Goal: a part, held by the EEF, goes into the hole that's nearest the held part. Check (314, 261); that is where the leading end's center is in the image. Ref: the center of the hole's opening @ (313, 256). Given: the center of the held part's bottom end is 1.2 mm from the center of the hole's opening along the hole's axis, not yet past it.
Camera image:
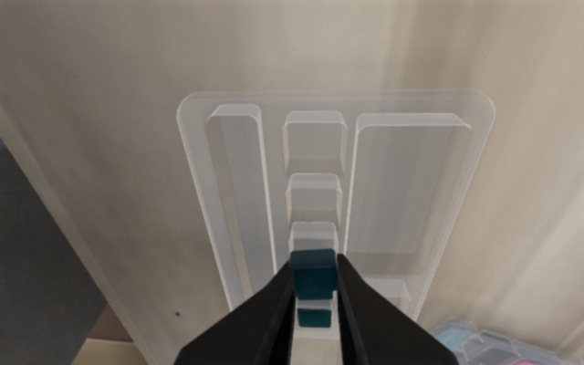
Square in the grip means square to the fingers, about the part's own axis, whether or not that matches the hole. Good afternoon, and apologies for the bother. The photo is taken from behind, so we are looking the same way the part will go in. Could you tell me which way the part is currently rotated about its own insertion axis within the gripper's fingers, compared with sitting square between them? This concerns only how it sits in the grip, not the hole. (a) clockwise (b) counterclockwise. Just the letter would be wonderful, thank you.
b
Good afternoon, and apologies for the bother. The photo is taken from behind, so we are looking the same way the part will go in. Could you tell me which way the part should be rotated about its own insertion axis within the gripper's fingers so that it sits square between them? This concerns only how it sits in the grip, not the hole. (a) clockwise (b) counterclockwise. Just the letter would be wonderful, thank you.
a
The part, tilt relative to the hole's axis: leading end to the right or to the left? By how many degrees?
0 degrees
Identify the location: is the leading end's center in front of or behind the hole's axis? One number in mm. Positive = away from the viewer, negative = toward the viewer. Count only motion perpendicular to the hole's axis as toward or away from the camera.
2.0
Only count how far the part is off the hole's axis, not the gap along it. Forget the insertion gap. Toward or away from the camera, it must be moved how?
Toward the camera
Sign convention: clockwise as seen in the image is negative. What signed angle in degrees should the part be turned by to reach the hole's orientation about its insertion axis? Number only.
-7
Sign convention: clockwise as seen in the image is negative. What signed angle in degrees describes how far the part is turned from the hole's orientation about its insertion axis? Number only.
7
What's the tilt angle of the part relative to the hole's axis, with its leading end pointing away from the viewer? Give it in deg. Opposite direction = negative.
-2
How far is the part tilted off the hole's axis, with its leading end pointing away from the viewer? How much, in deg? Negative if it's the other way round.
-2
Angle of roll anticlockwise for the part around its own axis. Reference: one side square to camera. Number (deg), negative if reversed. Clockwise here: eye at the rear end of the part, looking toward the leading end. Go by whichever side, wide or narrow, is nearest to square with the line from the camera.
6
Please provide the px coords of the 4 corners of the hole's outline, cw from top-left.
(288, 238), (339, 239), (336, 273), (290, 271)
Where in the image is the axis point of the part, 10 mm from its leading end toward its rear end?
(314, 280)
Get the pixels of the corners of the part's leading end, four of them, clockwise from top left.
(289, 248), (335, 246), (337, 273), (296, 275)
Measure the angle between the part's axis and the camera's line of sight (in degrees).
53
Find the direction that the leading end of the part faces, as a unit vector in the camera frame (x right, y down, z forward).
[0.06, -0.63, 0.78]
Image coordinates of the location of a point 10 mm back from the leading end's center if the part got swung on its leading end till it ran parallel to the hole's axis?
(314, 279)
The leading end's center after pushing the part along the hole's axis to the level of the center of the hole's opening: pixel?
(314, 259)
